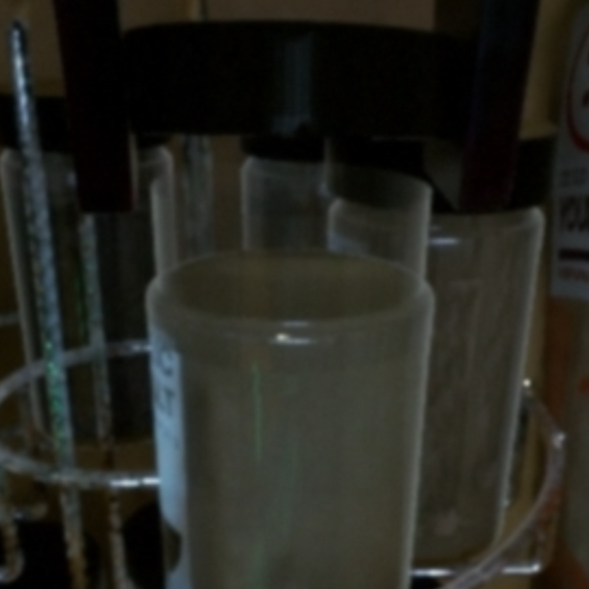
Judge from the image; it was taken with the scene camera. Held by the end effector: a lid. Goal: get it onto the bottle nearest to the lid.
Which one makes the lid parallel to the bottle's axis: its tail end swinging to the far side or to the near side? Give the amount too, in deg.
near side, 8°

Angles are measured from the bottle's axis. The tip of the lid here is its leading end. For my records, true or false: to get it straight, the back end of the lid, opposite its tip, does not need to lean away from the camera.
True

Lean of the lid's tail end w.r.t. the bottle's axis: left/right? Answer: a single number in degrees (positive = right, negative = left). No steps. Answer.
0
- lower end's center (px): x=289, y=135
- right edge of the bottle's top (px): x=431, y=281
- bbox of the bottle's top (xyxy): [148, 244, 429, 328]
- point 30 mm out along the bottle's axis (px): x=291, y=60
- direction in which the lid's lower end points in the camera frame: [-0.02, 0.93, 0.36]
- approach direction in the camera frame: [-0.01, 0.88, 0.48]
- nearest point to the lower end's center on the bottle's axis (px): x=291, y=135
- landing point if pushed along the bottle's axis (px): x=288, y=280
